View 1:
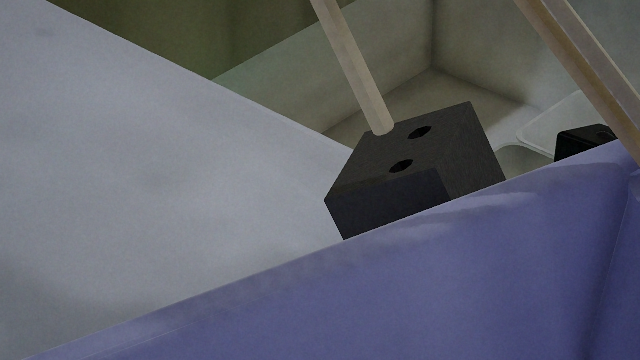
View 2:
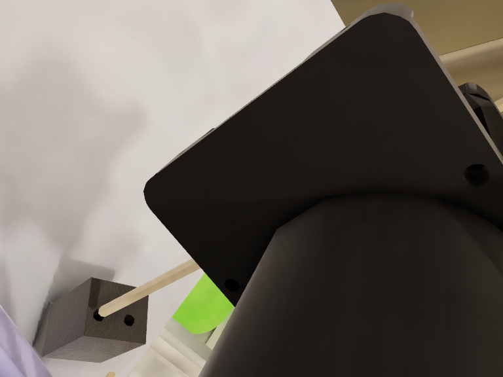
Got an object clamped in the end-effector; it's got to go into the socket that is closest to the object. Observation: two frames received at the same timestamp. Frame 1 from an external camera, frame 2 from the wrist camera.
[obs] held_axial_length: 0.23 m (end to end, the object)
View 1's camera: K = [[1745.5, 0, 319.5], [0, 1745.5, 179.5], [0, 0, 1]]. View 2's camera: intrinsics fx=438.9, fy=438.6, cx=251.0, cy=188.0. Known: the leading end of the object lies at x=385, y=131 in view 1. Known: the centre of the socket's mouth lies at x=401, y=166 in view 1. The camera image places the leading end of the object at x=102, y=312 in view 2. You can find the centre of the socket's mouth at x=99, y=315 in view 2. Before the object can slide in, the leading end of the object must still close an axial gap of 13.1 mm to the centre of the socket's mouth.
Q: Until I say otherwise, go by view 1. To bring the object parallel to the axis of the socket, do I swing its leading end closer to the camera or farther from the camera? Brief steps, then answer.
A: If it were straight, the object would be seen about 71° from end-on
It's seen about 75° from end-on
Its rear end leans 75 - 71 = 4° farther from the camera, so its leading end points closer to the camera
Answer: Farther
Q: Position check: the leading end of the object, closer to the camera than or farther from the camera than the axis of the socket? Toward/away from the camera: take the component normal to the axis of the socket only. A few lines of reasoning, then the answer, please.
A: View 1: leading end at x=385, y=131, socket at x=401, y=166
View 2: leading end at x=102, y=312, socket at x=99, y=315
Let g be the gap along the axis, d the offset away from view 1's camera, and s the offset to the right in view 1
s ≈ 0.2 mm
In view 1 it looks 10.5 mm out along the axis: 0.94 g + 0.35 d = 10.5
In view 2 it looks 2.2 mm out along the axis: 0.51 g + 0.85 d - 0.15 s = 2.2
Solving: g = 13.1 mm, d = -5.3 mm
Answer: Closer
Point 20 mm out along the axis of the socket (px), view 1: x=371, y=105
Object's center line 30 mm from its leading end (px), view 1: x=339, y=35
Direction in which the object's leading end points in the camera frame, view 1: [0.43, 0.87, 0.26]
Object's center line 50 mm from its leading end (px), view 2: x=155, y=284
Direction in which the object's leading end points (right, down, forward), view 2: [-0.73, 0.44, 0.52]
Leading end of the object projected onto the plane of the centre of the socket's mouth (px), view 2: x=91, y=318
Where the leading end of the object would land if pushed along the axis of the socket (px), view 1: x=404, y=171
